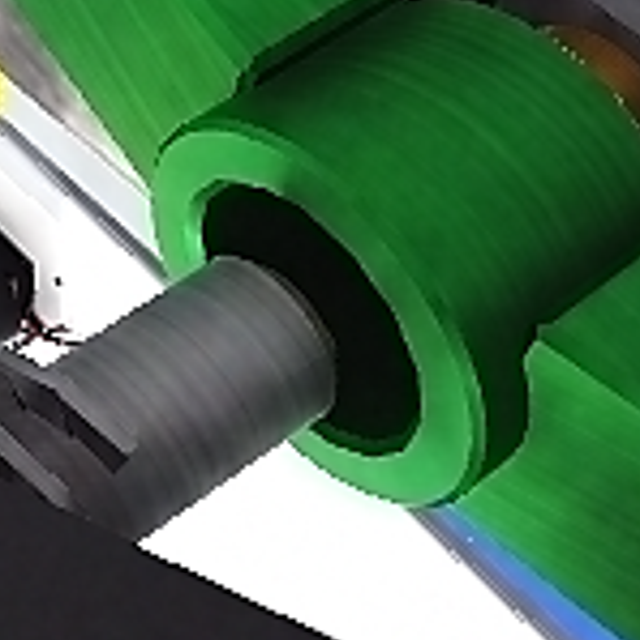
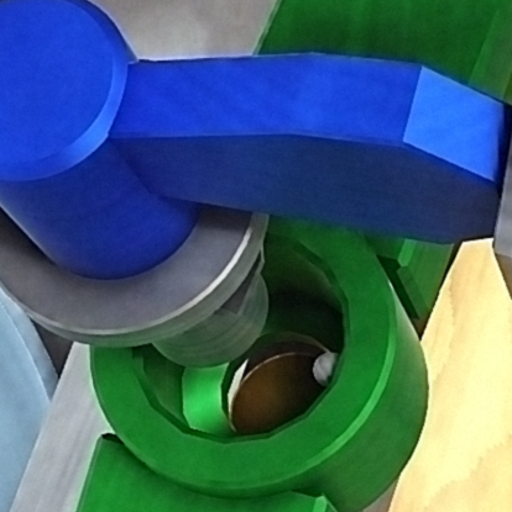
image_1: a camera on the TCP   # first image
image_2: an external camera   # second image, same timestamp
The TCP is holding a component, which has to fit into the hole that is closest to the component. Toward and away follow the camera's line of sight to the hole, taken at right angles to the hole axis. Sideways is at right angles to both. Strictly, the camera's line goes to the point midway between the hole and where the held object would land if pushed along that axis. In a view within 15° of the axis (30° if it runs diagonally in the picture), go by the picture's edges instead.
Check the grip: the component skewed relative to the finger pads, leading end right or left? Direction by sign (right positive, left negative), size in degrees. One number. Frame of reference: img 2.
-1

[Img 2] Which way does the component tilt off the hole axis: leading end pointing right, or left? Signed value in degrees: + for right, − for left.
-1

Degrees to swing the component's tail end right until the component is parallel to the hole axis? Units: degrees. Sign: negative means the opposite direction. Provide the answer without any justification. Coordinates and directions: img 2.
-1

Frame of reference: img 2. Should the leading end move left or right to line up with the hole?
right

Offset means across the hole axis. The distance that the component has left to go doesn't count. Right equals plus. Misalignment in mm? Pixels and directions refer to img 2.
-2 mm

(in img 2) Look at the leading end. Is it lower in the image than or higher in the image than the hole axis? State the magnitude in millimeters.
higher, 2 mm

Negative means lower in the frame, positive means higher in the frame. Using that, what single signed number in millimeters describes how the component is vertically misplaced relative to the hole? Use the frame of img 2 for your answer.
+2 mm

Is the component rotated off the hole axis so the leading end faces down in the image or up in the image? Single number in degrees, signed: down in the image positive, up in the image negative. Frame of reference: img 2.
-1
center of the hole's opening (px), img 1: [294, 318]
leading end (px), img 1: [284, 324]
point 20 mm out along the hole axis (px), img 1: [62, 477]
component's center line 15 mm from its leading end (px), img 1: [102, 444]
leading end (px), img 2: [209, 312]
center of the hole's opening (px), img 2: [240, 335]
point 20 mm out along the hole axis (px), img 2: [183, 259]
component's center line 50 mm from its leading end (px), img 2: [35, 92]
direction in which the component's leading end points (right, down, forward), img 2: [0.14, 0.28, 0.95]
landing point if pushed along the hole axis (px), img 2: [216, 321]
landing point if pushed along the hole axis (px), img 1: [311, 305]

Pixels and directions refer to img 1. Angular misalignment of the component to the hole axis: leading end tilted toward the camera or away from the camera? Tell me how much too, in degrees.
toward, 1 degree
